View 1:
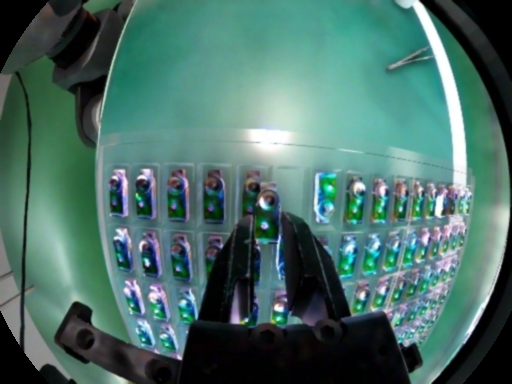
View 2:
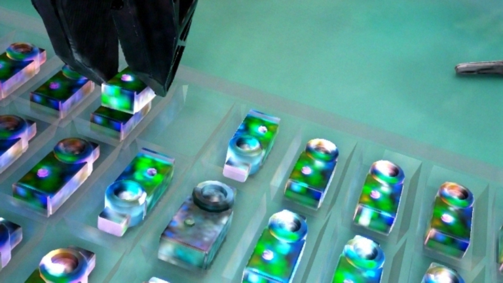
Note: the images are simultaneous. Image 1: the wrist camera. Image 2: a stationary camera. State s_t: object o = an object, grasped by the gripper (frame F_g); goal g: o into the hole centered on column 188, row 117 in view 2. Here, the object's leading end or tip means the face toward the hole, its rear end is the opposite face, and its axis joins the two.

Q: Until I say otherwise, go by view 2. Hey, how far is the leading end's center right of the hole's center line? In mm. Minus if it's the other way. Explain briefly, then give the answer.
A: Leading end at (140, 90), hole at (188, 117)
Gap along the axis ≈ 8.7 mm
Pushed straight in, it lands at (138, 112)
Its miss has a component of 50.4 px left
Scale that way ≈ 2.86 px/mm
Offset = 50.4 / 2.86 = 17.6 mm
So: -17.6
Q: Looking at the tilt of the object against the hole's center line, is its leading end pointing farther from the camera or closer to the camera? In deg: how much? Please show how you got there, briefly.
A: Leading end at (140, 90)
10 mm back along its center line: (141, 64)
If it were straight, that would be at (142, 65)
The difference has a component of 1.4 px farther from the camera
At about 1.5 px/mm, that's 1.4 / 1.5 = 0.9 mm
Its rear end leans asin(0.9 / 10) = 5° that way, so its leading end points closer to the camera
So: closer, 5 degrees
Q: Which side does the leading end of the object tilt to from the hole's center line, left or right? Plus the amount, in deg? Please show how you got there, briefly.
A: Leading end at (140, 90)
10 mm back along its center line: (141, 64)
If it were straight, that would be at (142, 65)
The difference has a component of 0.9 px left
At about 3.03 px/mm, that's 0.9 / 3.03 = 0.3 mm
Its rear end leans asin(0.3 / 10) = 2° that way, so its leading end points right
So: right, 2 degrees
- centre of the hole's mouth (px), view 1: (292, 199)
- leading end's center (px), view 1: (267, 211)
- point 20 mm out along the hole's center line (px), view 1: (302, 204)
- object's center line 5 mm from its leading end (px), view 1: (267, 212)
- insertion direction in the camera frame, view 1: [-0.06, -0.09, 0.99]
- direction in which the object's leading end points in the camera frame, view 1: [0.00, -0.01, 1.00]
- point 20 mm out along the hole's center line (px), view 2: (195, 68)
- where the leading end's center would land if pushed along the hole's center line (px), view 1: (265, 209)
